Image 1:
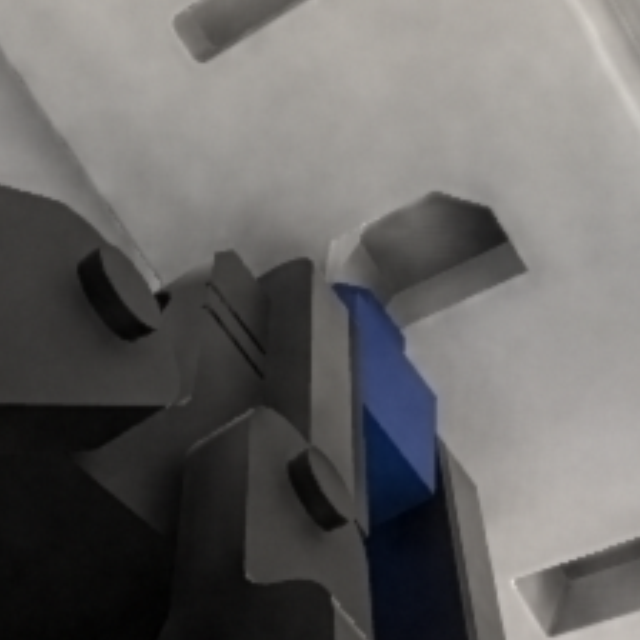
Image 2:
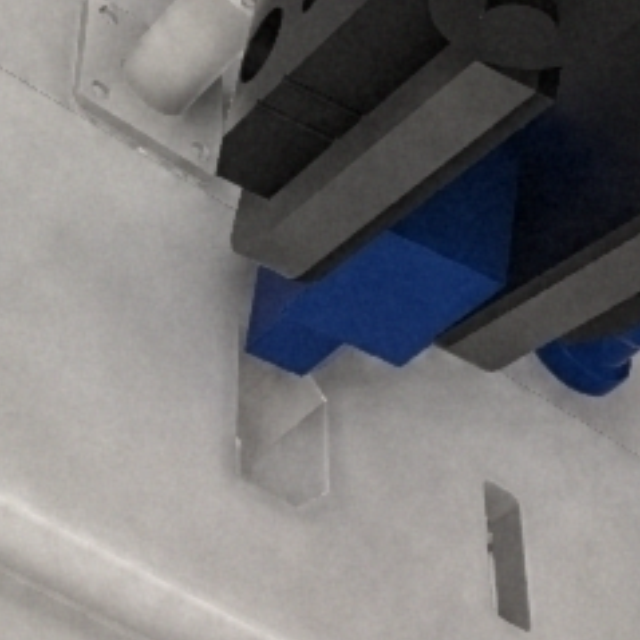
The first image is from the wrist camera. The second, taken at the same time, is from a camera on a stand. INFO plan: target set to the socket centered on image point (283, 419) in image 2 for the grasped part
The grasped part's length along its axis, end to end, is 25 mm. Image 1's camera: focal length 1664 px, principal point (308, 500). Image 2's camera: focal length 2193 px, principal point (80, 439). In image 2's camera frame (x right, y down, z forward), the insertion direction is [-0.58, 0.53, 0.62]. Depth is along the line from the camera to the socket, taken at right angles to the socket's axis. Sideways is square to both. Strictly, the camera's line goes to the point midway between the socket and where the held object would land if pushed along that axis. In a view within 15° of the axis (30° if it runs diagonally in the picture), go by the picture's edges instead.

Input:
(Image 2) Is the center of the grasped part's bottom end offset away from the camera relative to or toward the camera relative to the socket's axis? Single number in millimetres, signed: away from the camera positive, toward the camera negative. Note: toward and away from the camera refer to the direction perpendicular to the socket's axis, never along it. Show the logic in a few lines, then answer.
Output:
Image 2: leading end at (295, 293), socket at (283, 419)
Image 1: leading end at (306, 349), socket at (411, 264)
Let g be the gap along the axis, d the offset away from image 2's camera, and s the offset downward in image 2
s ≈ -7.9 mm
In image 2 it looks 8.1 mm out along the axis: 0.83 g + 0.56 d + 0.01 s = 8.1
In image 1 it looks -3.6 mm across the axis (right is positive): -0.86 d - 0.52 s = -3.6
Solving: g = 3.8 mm, d = 9.0 mm
=> 9.0
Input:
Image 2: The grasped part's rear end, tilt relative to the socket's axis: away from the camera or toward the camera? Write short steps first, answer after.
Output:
If it were straight, the grasped part would be seen about 58° from end-on
It's seen about 43° from end-on
Its rear end leans 58 - 43 = 15° toward the camera, so its leading end points away from the camera
=> Toward
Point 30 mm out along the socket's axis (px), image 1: (295, 436)
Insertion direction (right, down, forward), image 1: [0.34, -0.54, 0.77]
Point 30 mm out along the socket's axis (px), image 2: (523, 218)
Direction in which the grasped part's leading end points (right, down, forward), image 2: [-0.44, 0.39, 0.81]
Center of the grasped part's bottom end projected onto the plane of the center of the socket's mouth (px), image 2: (268, 317)
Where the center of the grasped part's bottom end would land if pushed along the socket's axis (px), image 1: (320, 329)
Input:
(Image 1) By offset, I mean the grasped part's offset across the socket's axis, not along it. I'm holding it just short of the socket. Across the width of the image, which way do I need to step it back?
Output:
To the right.
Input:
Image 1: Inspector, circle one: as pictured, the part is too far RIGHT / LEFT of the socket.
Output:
Left
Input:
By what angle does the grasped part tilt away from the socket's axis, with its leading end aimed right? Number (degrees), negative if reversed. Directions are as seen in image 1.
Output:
-13
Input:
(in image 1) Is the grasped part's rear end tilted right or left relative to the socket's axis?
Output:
Right
